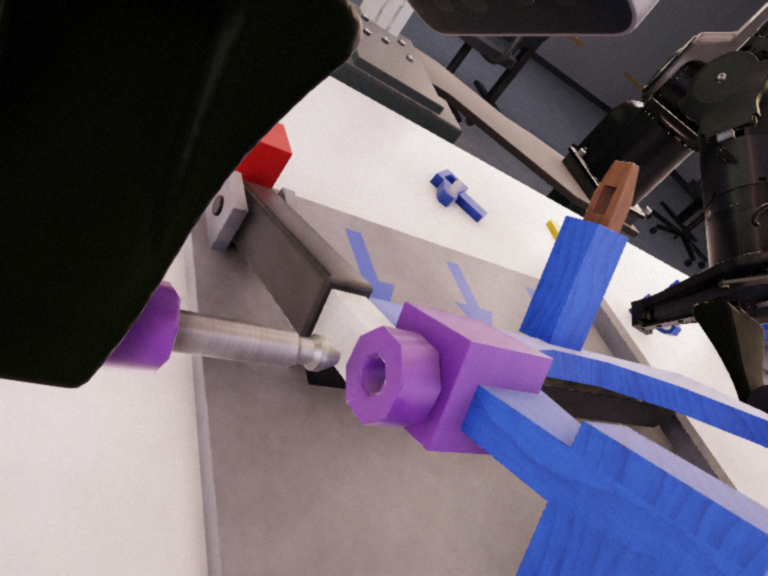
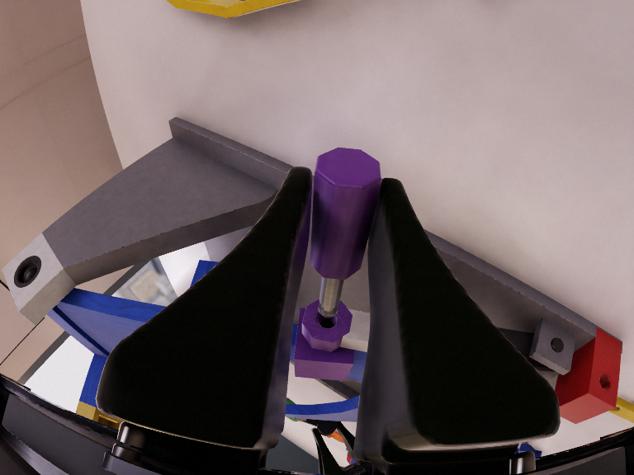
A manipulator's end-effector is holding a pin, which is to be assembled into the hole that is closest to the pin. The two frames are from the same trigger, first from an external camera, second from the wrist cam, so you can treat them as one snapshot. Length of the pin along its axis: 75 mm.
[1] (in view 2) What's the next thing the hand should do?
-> Move the pin 1 mm right and 4 mm farther from the camera. Then slide it straight in.

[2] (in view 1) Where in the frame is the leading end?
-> [336, 356]

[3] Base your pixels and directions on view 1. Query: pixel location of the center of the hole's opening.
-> [372, 374]

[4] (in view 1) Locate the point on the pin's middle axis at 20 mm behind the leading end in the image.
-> [253, 342]

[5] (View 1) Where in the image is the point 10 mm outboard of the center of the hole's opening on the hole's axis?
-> [336, 370]

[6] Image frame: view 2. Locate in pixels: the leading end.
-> [327, 313]

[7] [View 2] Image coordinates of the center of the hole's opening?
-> [327, 319]

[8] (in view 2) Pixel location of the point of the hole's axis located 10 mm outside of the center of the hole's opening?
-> [329, 308]

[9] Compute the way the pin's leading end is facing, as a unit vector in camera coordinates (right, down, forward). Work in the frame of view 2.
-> [-0.04, 0.65, 0.76]

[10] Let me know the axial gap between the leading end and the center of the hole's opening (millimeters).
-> 12

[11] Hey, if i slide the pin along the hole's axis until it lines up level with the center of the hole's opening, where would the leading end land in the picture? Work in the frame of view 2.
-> [325, 326]

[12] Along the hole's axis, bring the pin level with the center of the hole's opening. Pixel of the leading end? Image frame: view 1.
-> [378, 361]
